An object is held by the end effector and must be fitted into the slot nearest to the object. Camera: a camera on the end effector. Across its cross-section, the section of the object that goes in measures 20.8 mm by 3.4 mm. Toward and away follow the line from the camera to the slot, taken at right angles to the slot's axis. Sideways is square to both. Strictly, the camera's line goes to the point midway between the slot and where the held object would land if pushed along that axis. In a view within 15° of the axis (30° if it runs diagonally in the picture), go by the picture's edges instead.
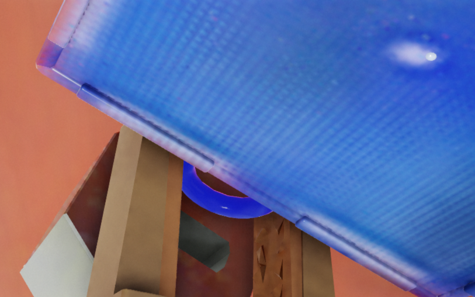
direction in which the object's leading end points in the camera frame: [-0.44, 0.42, 0.79]

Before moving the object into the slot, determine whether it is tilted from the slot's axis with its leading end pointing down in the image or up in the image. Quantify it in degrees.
1 deg up
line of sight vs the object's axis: 38 deg
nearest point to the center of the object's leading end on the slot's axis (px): [207, 197]

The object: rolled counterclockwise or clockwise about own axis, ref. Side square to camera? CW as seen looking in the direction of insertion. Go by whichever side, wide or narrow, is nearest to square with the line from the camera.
counterclockwise

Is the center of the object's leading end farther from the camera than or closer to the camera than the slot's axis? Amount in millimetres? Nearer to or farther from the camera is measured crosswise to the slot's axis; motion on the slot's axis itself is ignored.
1.8 mm closer

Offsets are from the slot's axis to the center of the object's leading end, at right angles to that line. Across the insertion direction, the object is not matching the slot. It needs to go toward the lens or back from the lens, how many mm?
Back from the lens, 1.8 mm.
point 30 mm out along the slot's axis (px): [255, 153]
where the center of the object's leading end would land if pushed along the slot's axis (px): [170, 230]
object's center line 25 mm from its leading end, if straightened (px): [276, 132]

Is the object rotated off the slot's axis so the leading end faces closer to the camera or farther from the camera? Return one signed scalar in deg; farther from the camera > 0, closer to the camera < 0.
3
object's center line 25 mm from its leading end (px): [273, 138]

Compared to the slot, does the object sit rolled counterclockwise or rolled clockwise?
counterclockwise

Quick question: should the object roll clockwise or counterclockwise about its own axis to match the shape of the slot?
clockwise
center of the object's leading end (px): [201, 201]
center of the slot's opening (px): [176, 226]
